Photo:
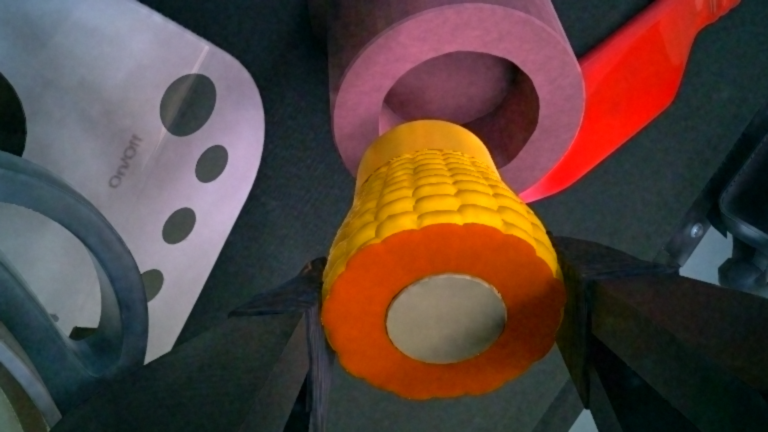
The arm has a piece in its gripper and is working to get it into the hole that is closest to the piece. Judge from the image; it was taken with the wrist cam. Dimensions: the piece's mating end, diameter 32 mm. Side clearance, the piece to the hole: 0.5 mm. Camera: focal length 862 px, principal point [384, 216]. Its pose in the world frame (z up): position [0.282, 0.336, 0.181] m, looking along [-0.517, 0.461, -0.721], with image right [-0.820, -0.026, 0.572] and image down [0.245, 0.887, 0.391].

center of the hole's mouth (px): [458, 120]
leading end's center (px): [425, 177]
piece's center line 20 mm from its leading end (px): [434, 242]
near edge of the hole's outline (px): [446, 51]
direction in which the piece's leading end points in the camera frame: [-0.04, -0.60, 0.80]
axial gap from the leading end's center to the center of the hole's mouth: 15.9 mm
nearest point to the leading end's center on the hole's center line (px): [470, 169]
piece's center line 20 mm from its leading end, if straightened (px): [437, 250]
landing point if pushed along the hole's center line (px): [416, 127]
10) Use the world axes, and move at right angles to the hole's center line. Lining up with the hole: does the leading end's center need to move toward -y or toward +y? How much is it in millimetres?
1.7 mm -y
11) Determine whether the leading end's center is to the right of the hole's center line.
no
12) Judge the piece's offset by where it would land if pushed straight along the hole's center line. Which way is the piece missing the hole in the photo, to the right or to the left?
It's missing it to the left.
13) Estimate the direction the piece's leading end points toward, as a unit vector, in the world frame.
[-0.53, -0.16, -0.84]
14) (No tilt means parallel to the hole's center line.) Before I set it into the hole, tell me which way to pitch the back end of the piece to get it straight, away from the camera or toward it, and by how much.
Away from the camera by 6°
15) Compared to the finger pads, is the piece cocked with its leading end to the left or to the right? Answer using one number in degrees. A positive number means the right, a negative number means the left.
0
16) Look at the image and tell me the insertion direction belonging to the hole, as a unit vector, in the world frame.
[-0.49, -0.25, -0.84]
